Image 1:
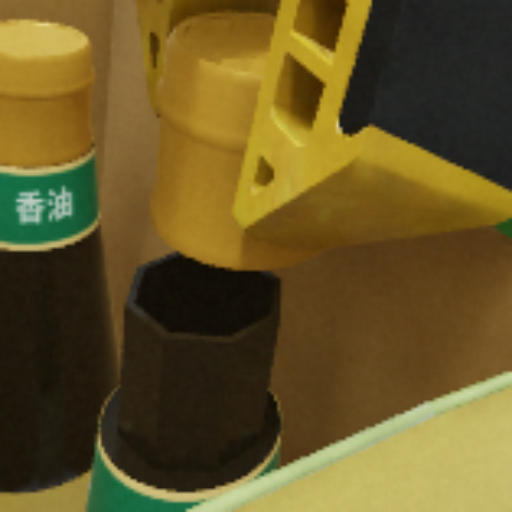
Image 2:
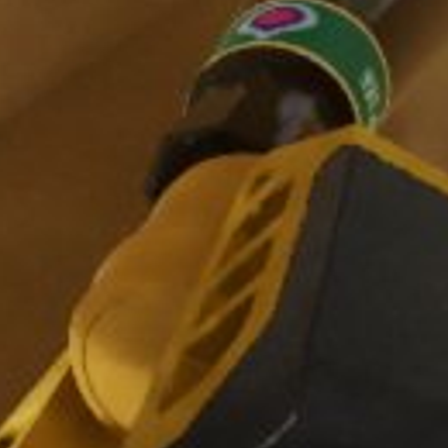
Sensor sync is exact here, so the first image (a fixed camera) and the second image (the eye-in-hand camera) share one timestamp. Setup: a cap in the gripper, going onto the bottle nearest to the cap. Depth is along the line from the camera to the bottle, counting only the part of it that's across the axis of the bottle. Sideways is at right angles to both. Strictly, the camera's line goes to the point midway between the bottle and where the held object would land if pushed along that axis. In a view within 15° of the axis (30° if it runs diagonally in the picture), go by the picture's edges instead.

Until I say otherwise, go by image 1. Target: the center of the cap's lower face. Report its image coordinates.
(246, 214)
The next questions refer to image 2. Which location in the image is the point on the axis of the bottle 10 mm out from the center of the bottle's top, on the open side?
(203, 230)
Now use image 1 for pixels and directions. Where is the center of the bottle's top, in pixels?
(208, 290)
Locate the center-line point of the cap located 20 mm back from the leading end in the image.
(258, 117)
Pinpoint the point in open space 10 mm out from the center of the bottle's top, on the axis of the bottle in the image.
(212, 244)
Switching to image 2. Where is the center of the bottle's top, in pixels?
(223, 202)
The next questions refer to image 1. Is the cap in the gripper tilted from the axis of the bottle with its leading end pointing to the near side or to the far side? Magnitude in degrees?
1° to the far side
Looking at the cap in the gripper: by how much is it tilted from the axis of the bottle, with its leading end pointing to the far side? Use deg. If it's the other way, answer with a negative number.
1
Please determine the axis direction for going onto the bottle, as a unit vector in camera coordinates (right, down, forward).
[-0.19, 0.89, 0.41]
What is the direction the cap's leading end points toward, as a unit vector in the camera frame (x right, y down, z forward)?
[-0.19, 0.88, 0.43]
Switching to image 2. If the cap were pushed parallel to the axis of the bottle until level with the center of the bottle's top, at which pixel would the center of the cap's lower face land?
(278, 219)
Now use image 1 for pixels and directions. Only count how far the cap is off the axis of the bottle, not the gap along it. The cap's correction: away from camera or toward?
Toward the camera.
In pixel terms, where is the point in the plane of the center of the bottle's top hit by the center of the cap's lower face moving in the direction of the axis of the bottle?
(240, 267)
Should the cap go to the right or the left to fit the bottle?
It should go to the left.
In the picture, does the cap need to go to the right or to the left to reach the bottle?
It needs to go to the left.
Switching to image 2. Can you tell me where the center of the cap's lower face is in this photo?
(258, 253)
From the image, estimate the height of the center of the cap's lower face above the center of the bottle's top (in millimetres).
11.8
